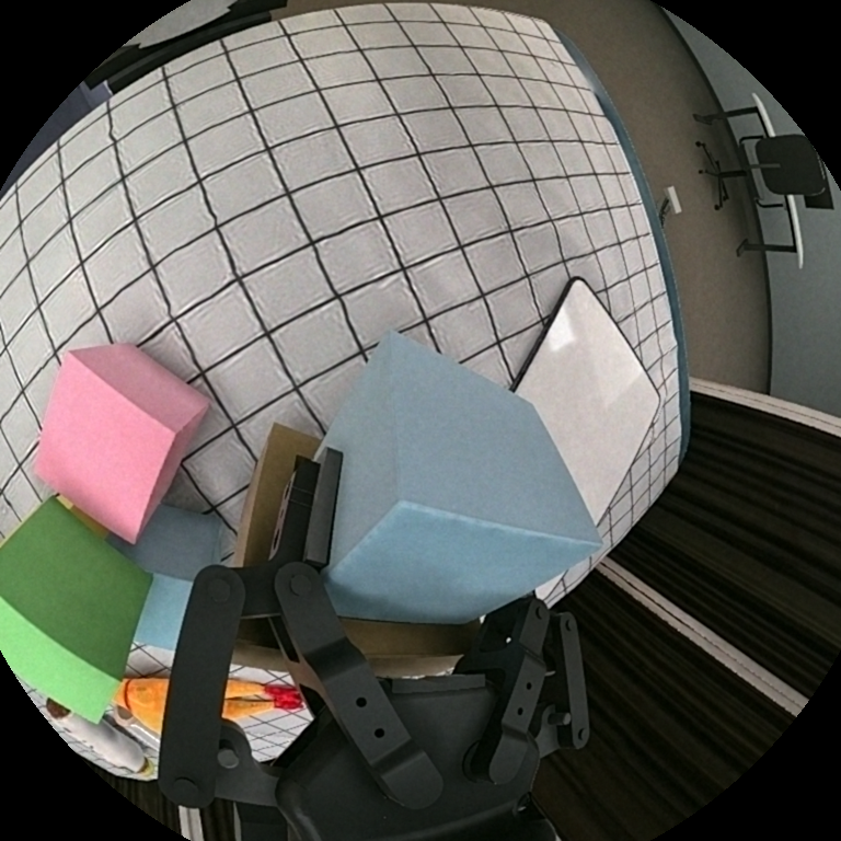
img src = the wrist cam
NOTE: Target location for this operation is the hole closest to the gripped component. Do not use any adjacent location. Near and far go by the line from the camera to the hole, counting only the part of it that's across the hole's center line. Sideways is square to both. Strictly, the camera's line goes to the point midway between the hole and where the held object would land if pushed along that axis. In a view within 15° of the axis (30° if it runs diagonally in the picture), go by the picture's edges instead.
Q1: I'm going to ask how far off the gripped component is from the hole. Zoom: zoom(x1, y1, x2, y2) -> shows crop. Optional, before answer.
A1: zoom(180, 360, 540, 720)
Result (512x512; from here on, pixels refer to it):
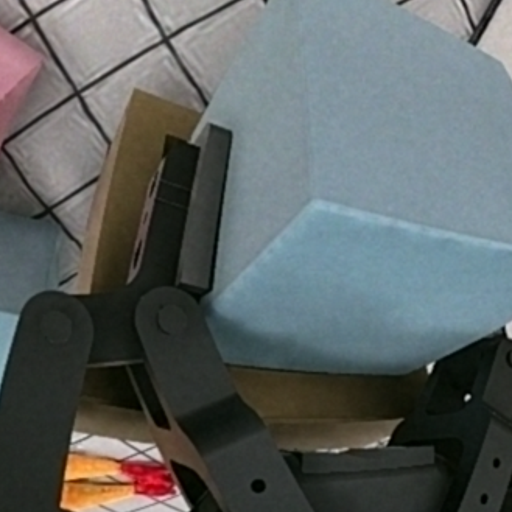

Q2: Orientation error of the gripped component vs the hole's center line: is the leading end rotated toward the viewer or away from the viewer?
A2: Away

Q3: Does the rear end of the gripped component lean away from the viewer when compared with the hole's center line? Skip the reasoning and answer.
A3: No

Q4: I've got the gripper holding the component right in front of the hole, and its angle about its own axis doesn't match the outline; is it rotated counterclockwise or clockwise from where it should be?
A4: It's rotated 2° clockwise from where it should be.

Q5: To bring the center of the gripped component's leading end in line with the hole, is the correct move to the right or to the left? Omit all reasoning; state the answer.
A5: Left

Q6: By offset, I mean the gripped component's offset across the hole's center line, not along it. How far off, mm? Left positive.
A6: -5 mm

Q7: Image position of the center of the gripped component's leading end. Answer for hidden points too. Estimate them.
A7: (291, 258)

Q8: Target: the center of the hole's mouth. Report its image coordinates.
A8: (272, 255)

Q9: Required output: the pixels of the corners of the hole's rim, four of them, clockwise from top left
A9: (165, 132), (350, 193), (397, 375), (142, 352)

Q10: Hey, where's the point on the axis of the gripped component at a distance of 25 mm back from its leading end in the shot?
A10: (334, 216)

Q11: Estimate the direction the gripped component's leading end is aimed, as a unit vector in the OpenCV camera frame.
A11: [-0.52, 0.68, 0.51]

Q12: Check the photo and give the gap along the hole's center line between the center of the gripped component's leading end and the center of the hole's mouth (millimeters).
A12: 5 mm

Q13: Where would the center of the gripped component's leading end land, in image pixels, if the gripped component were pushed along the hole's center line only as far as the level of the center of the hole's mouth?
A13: (282, 267)
